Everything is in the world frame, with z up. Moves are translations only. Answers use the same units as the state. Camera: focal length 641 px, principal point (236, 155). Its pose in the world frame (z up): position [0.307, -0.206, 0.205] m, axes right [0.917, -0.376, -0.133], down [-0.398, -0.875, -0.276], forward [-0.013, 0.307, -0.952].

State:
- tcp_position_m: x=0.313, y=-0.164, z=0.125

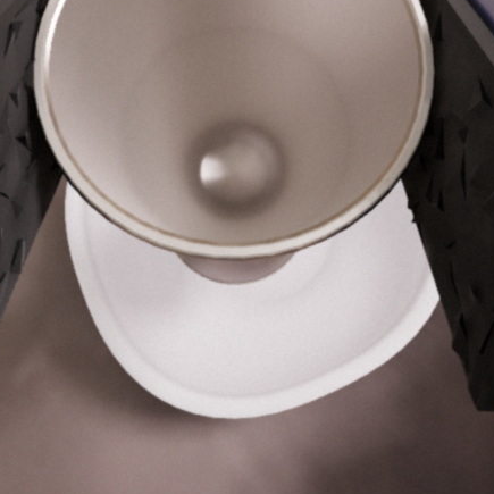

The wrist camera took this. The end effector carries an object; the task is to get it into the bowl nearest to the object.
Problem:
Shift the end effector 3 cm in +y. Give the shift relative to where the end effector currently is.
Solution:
x=0.000, y=0.030, z=0.000
